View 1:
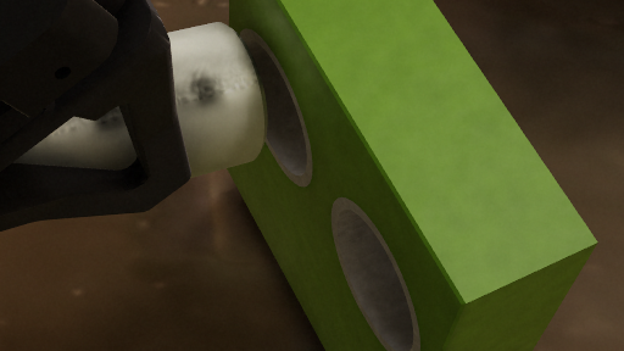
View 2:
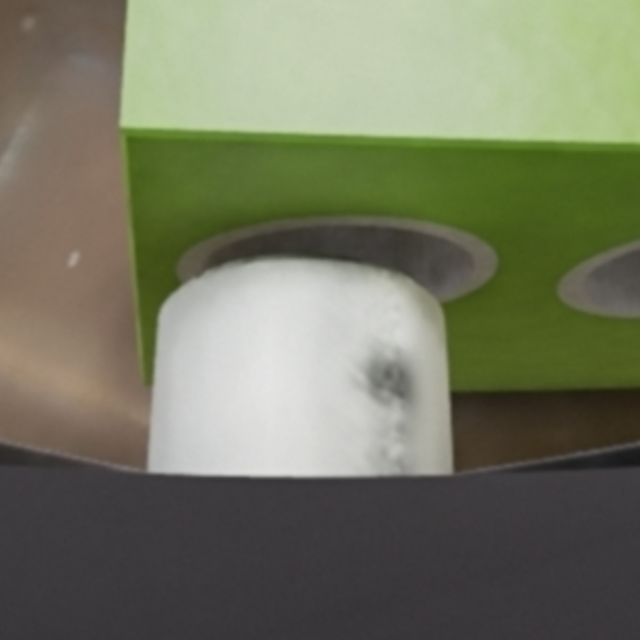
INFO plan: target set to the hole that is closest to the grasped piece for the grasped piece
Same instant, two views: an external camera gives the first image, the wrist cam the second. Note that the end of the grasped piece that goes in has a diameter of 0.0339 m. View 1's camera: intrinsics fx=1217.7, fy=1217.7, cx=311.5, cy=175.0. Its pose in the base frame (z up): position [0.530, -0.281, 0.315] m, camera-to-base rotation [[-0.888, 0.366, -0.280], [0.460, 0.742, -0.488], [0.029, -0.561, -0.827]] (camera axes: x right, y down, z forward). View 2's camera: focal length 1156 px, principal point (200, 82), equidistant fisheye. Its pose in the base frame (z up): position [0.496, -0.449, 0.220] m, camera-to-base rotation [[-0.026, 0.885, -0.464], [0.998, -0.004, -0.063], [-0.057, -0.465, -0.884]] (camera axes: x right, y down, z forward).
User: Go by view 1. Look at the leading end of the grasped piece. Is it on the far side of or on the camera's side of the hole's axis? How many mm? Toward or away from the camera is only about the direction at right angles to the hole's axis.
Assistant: 2 mm to the camera's side

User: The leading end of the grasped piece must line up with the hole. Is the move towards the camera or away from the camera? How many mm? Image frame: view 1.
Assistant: 2 mm away

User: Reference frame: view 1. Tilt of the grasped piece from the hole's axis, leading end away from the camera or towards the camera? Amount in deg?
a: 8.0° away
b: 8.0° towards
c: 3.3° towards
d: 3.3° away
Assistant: a

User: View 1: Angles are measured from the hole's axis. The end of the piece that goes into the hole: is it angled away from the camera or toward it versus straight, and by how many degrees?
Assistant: Away from the camera, 8.0°

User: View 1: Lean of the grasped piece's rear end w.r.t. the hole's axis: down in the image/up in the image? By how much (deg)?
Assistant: 6.4° up

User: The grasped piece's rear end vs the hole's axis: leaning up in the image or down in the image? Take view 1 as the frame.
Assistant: up
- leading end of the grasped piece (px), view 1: (237, 91)
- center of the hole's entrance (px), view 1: (273, 108)
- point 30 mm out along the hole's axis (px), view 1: (158, 153)
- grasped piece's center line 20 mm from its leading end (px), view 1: (159, 110)
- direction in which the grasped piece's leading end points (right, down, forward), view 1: [0.87, -0.25, 0.42]
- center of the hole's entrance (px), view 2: (337, 273)
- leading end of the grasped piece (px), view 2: (301, 316)
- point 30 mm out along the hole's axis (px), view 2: (339, 510)
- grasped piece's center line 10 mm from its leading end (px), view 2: (300, 393)
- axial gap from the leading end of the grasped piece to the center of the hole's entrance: 7 mm
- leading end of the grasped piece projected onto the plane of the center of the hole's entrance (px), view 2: (301, 259)
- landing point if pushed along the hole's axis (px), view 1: (265, 80)
